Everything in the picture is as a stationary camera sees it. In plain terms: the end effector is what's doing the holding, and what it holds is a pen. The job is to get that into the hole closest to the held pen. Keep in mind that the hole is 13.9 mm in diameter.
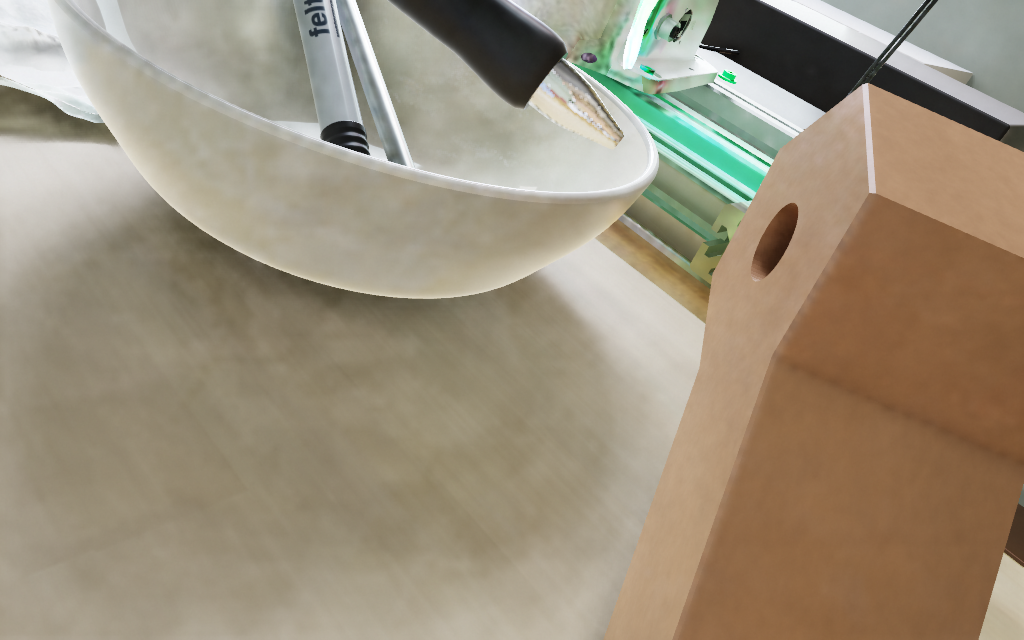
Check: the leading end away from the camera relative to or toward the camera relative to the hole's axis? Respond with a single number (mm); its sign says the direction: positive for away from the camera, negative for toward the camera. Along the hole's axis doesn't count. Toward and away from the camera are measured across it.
-9

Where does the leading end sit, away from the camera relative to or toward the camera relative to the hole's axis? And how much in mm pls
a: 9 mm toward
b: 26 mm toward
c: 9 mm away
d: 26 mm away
a

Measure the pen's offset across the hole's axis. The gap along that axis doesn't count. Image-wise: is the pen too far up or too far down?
Too far up

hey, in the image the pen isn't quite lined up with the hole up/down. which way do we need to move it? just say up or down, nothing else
down
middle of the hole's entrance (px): (773, 242)
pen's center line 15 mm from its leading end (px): (540, 77)
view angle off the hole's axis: 72°
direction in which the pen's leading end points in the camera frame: [0.78, 0.63, 0.08]
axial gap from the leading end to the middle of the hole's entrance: 31 mm
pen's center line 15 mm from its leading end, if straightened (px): (525, 102)
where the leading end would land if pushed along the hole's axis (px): (805, 223)
